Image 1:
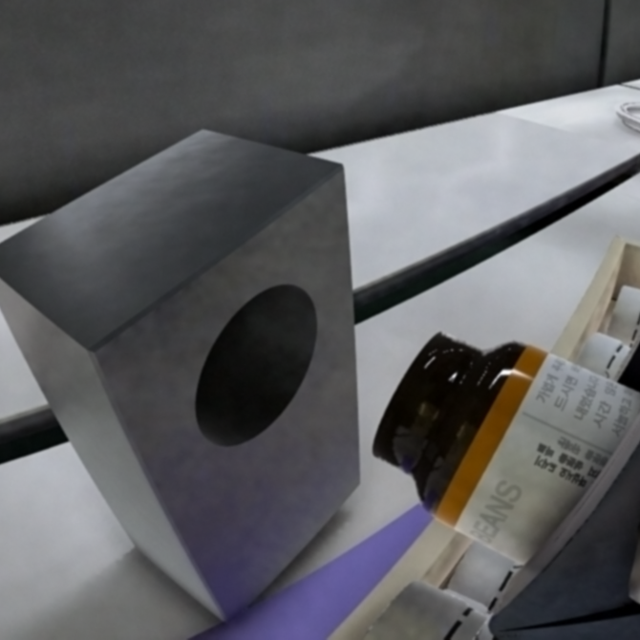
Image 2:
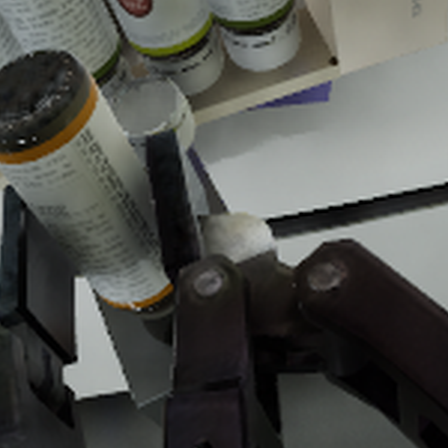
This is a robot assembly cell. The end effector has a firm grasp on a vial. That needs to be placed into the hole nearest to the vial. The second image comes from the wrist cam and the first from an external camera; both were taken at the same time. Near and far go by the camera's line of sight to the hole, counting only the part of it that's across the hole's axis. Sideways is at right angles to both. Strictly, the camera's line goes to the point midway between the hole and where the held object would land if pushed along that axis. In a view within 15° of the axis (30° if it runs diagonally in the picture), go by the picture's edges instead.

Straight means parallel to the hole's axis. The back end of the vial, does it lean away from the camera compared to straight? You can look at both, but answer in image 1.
Yes
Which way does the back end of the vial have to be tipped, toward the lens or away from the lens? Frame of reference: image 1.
Toward the lens
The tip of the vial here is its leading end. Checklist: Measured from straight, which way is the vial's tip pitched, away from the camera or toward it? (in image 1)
The tip is pitched 6° toward the camera.
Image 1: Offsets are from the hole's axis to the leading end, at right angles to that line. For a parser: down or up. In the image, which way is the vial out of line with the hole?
up
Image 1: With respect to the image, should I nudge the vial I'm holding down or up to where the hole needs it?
down
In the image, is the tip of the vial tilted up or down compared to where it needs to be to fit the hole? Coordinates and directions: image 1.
up
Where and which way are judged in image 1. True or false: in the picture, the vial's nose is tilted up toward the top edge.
True
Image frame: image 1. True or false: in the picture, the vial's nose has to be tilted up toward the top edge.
False
